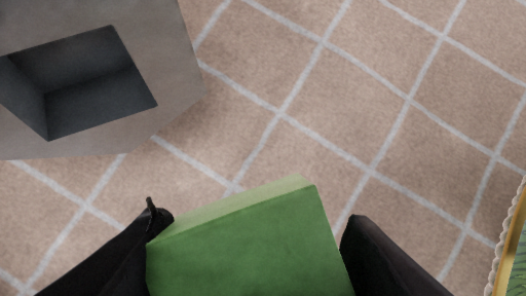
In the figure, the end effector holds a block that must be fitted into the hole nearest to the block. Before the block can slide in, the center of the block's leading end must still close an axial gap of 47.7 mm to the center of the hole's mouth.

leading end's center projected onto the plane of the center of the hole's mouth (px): (181, 49)

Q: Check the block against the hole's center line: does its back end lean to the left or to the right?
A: right

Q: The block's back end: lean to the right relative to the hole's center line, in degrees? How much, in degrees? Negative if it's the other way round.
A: 5.9

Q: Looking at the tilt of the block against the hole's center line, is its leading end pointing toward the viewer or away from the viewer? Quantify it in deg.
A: 24.7° toward

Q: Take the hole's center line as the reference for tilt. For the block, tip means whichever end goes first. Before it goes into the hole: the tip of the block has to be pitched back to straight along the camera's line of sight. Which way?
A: Away from the lens

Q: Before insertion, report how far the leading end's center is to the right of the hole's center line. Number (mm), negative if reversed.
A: 30.2

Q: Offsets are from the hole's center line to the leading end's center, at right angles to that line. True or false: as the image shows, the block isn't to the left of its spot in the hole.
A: True
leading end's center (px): (231, 200)
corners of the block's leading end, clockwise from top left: (129, 245), (177, 214), (298, 171), (314, 179)

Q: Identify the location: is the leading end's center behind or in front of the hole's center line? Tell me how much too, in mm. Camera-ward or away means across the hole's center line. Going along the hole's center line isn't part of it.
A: 10.2 mm in front

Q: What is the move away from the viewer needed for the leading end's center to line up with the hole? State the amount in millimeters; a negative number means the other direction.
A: 10.2

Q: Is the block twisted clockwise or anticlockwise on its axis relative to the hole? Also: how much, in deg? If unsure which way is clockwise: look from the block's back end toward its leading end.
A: 6.5° anticlockwise

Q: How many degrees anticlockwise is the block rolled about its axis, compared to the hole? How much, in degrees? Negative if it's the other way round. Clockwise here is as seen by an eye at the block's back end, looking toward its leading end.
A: 6.5
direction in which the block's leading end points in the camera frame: [-0.34, -0.94, 0.02]
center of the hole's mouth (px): (75, 90)
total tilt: 25.4°
